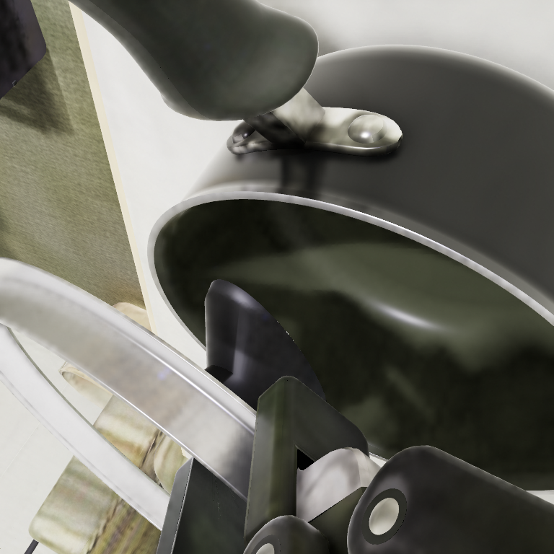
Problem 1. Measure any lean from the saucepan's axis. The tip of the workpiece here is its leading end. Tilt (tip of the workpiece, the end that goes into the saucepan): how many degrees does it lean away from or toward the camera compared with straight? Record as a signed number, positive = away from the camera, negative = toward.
2°

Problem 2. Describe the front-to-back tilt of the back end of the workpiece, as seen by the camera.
Leaning toward the camera

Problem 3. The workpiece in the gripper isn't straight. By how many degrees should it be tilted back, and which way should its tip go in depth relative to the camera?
2°, tip toward the camera

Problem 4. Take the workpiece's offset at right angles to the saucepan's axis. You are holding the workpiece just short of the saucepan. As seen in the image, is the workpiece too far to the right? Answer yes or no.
No

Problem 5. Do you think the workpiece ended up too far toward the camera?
No

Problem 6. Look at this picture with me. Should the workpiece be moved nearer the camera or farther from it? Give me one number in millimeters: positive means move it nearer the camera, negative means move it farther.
+4.9 mm

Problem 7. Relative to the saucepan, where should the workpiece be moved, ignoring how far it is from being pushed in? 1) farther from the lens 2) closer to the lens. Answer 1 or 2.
2

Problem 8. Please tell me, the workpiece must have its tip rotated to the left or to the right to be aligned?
To the left.

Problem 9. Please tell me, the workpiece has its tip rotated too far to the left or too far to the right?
Too far to the right.

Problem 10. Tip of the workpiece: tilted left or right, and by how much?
Right by 9°
